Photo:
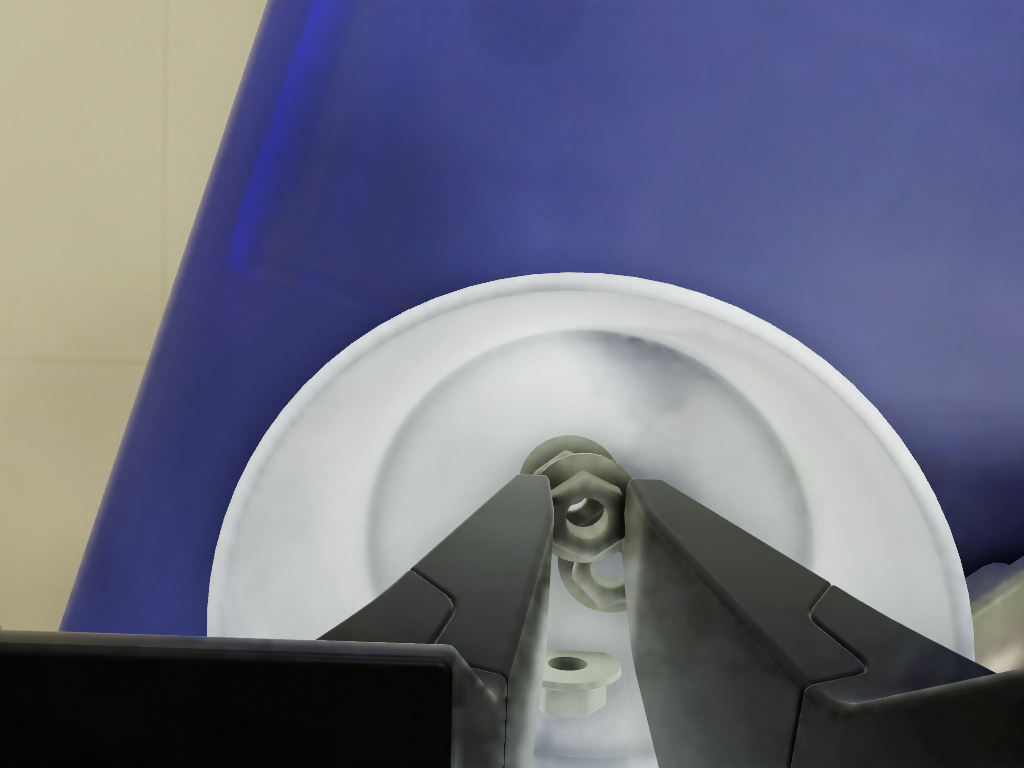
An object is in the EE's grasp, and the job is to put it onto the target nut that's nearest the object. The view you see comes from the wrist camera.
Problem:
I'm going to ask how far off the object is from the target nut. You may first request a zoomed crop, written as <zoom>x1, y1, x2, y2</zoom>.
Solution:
<zoom>460, 420, 650, 610</zoom>
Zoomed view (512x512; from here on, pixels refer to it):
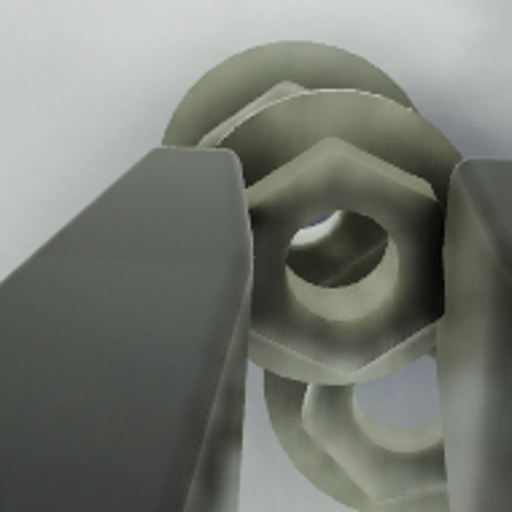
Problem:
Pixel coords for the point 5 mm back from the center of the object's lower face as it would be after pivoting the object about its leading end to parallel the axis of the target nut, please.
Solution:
(330, 254)
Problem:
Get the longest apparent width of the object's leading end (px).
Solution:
302
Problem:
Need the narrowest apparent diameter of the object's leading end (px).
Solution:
289
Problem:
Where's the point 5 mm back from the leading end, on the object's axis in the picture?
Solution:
(342, 266)
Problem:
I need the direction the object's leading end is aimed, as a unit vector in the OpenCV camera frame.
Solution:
[0.00, -0.15, 0.99]
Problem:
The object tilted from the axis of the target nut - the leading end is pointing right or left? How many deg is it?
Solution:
5.9° left
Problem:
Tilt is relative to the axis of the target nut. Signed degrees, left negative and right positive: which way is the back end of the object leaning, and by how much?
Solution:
+5.9°
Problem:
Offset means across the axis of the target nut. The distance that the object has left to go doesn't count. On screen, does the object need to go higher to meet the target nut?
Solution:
Yes
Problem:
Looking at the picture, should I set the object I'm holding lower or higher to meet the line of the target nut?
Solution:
higher
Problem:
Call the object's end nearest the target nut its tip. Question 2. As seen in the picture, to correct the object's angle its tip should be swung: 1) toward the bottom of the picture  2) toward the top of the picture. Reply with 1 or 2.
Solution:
1
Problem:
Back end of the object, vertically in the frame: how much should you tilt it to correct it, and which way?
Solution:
6.1°, up
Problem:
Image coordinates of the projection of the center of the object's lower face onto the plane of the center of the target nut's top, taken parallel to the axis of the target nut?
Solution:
(334, 219)
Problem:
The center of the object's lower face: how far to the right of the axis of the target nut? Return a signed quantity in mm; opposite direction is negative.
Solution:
2
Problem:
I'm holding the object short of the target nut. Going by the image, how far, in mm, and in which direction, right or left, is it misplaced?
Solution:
2 mm, right
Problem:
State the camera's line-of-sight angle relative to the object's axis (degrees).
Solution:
17.0
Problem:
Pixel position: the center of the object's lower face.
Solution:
(333, 234)
